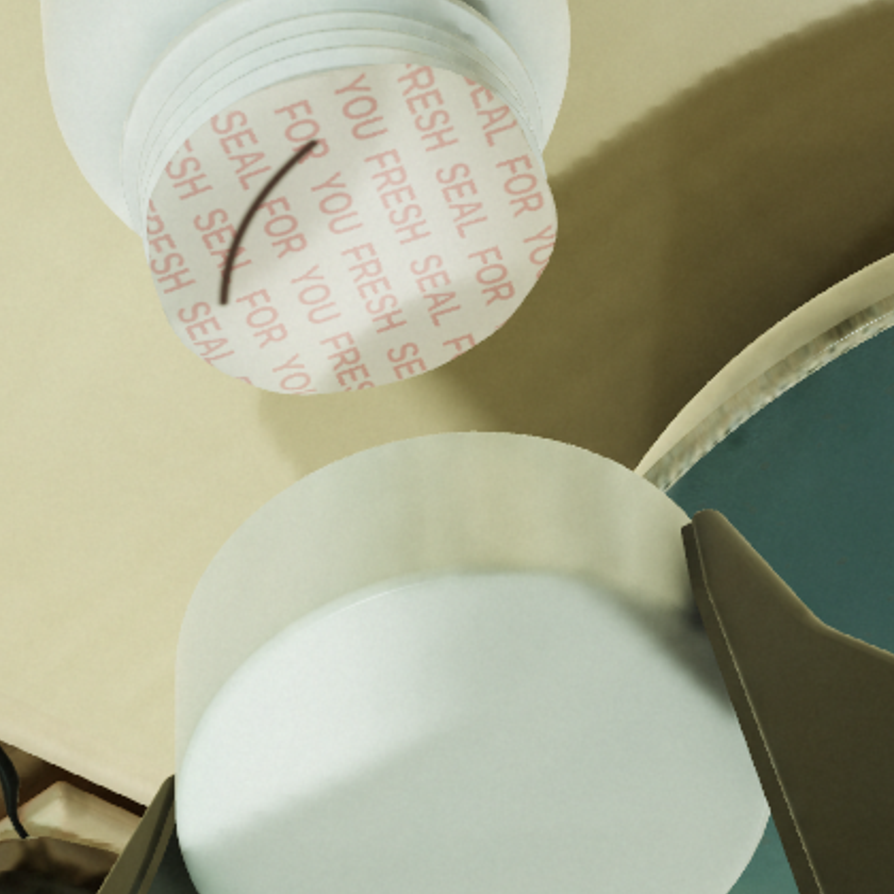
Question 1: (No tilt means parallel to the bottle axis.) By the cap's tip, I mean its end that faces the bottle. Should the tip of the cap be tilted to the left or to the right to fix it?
The tip should be tilted to the left.
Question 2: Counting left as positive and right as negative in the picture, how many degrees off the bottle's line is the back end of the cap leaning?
2°
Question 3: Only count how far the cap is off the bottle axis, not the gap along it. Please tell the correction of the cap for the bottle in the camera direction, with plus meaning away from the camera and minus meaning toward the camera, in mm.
-9.9 mm
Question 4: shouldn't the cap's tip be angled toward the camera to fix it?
yes
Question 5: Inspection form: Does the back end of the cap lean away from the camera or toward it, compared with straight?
The back end leans 14° toward the camera.
